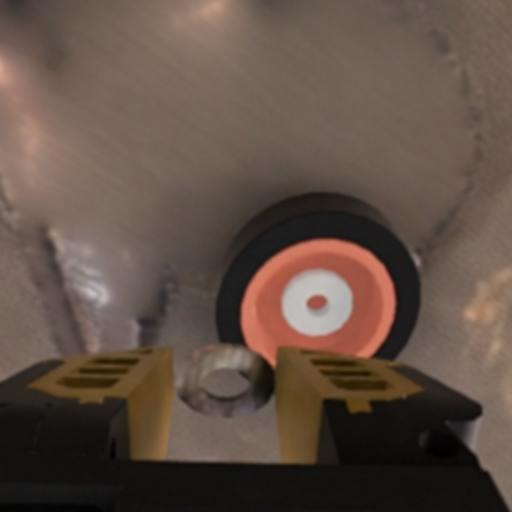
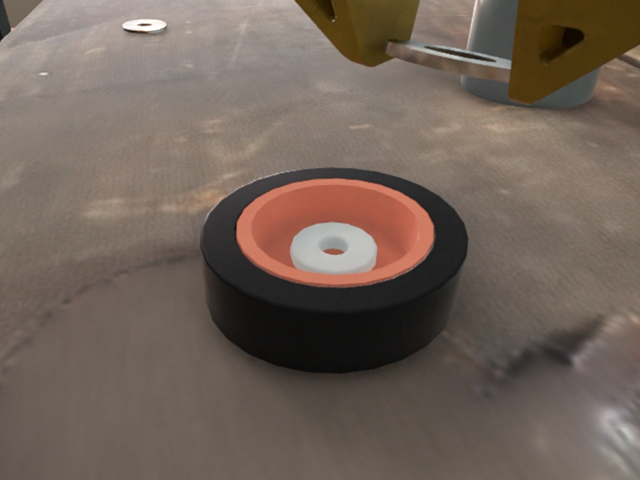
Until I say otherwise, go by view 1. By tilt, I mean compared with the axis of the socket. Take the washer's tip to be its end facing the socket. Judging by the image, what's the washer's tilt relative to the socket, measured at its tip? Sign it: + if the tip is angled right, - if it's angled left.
1.7°

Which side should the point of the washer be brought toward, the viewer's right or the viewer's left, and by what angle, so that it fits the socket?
The viewer's left, 1.7°

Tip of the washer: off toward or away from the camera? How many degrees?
Toward, 12.0°

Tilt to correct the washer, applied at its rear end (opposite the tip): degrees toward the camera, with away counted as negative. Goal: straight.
12.0°

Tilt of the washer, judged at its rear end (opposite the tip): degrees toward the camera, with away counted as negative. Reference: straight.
-12.0°

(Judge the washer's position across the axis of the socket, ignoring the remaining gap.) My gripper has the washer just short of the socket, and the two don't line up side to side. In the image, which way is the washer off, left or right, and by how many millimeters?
Left, 28.9 mm

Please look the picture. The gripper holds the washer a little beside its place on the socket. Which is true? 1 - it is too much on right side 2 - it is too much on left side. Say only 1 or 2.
2

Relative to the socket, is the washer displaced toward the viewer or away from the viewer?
Toward the viewer

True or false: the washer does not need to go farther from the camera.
False
